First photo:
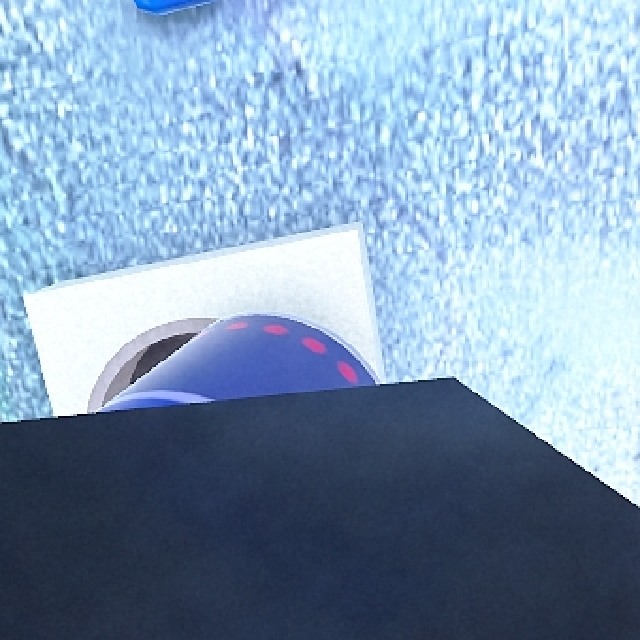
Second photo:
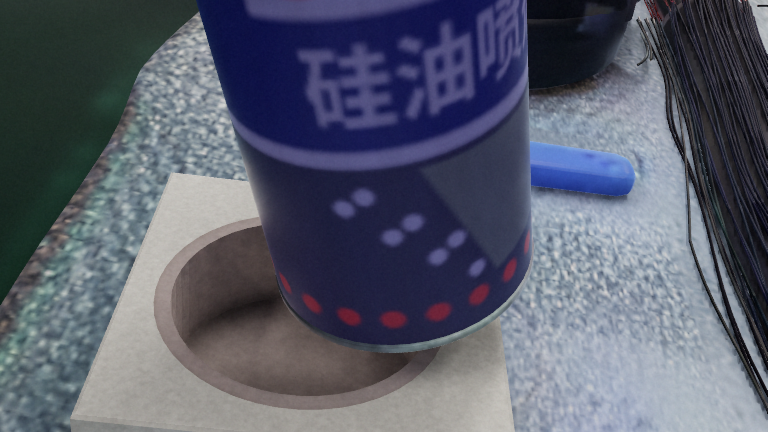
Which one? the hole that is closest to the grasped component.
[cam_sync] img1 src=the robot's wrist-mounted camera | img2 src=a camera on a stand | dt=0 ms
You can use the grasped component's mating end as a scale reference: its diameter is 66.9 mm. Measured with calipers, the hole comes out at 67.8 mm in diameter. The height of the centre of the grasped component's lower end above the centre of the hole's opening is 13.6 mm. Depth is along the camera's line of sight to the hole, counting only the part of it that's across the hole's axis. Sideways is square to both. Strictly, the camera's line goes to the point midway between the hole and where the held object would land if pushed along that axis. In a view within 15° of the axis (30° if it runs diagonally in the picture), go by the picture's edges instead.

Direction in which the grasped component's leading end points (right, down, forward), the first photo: [0.46, -0.43, 0.78]
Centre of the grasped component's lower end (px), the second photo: (403,255)
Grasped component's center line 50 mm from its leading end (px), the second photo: (378,93)
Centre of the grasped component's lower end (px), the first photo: (276,428)
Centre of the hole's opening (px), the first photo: (205,444)
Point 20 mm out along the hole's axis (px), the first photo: (189,467)
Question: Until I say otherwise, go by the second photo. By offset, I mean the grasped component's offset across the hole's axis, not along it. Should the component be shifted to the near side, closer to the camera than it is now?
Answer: Yes
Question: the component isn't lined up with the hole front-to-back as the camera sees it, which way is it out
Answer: back, away from the camera
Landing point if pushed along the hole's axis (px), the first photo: (282,414)
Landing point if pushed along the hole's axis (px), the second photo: (396,294)
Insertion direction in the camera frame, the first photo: [0.25, -0.32, 0.91]
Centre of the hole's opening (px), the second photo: (303,299)
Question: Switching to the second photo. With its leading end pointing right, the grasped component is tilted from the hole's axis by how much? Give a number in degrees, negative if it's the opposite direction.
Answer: +14
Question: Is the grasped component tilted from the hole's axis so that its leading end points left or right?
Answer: Right
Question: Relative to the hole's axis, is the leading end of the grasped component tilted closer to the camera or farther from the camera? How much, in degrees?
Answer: Farther, 7 deg
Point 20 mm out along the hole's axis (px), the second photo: (309,238)
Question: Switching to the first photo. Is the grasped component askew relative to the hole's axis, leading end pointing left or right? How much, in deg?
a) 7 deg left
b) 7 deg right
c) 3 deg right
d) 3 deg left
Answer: b
